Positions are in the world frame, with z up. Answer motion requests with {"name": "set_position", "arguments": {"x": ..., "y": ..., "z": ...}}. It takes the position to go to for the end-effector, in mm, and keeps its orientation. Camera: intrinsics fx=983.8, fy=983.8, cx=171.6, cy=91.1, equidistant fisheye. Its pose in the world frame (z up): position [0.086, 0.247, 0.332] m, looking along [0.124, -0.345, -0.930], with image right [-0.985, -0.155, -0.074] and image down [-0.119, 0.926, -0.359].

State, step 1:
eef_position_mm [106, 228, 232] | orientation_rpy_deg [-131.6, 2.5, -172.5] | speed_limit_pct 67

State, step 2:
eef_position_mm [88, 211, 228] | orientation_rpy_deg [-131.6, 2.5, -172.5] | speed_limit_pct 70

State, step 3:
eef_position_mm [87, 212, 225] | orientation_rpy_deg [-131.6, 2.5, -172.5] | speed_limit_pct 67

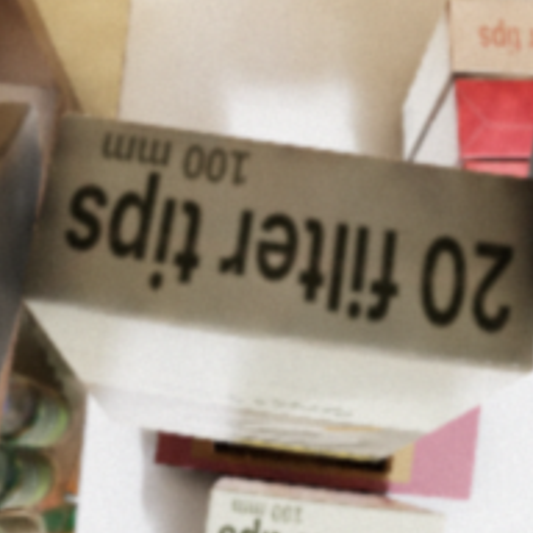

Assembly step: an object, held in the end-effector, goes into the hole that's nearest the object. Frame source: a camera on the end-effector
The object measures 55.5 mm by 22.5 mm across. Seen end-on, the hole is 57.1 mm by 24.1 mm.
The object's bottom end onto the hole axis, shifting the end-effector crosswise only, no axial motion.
{"name": "set_position", "arguments": {"x": 69, "y": 214, "z": 225}}
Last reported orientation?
[-131.6, 2.5, -172.5]
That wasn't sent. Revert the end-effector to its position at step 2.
{"name": "set_position", "arguments": {"x": 88, "y": 211, "z": 228}}
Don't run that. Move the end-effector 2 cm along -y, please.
{"name": "set_position", "arguments": {"x": 87, "y": 192, "z": 225}}
